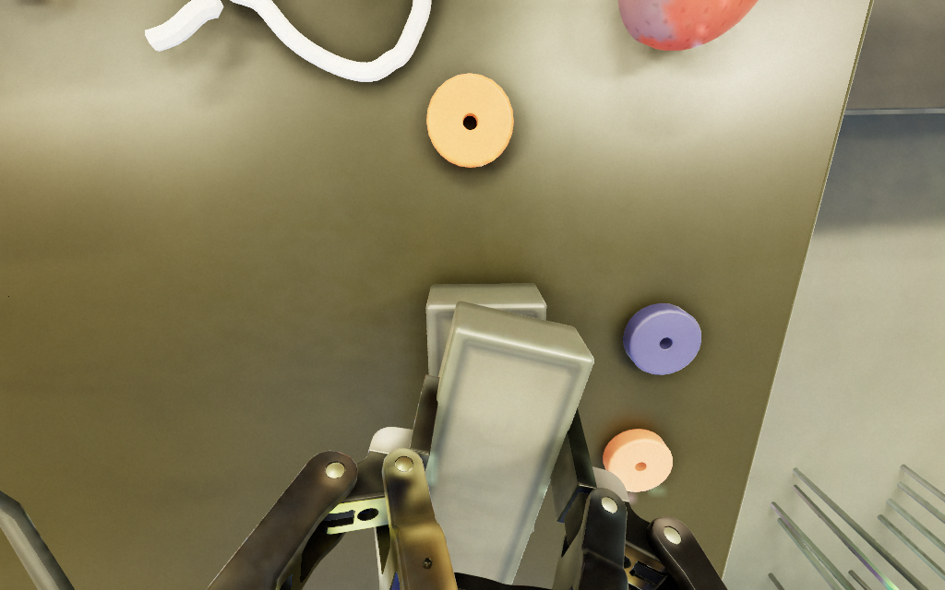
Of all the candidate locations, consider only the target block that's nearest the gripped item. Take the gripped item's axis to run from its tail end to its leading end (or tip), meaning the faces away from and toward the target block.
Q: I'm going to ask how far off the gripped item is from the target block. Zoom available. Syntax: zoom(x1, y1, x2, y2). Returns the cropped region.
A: zoom(290, 110, 770, 590)
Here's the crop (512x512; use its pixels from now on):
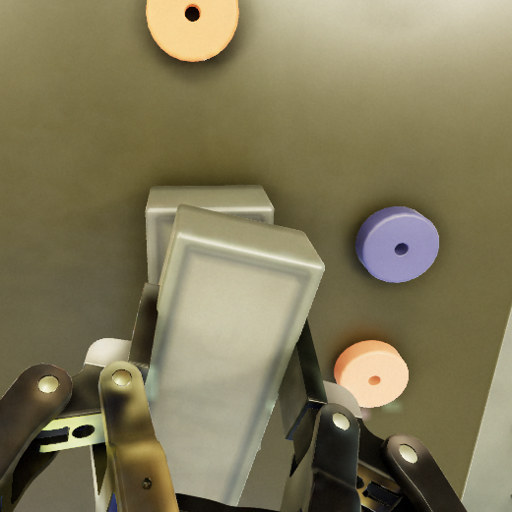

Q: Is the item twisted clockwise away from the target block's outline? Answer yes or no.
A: Yes

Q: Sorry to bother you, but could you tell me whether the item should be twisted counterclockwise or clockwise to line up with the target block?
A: Counterclockwise

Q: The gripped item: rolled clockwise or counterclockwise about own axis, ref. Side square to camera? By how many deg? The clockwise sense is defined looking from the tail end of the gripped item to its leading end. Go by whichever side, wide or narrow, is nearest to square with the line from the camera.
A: clockwise, 16 degrees

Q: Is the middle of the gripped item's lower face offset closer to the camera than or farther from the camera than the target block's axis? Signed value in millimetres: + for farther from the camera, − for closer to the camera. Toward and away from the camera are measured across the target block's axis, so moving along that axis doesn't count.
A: 0.6

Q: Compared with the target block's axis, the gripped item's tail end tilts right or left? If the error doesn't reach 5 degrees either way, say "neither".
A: neither

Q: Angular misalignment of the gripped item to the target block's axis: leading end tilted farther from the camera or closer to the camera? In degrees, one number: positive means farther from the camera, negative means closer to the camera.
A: 1

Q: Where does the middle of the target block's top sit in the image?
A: [209, 343]

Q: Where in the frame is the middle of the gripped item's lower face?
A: [203, 350]

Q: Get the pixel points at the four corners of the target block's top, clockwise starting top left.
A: [144, 208], [275, 206], [261, 452], [155, 455]

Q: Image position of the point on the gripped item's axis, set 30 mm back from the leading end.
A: [204, 402]

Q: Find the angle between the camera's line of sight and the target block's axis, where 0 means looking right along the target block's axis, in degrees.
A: 37 degrees

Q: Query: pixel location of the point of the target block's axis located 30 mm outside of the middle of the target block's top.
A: [213, 394]

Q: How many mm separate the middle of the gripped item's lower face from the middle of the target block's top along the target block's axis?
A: 3.4 mm

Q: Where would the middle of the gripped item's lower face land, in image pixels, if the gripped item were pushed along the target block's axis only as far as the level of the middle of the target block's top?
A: [202, 345]
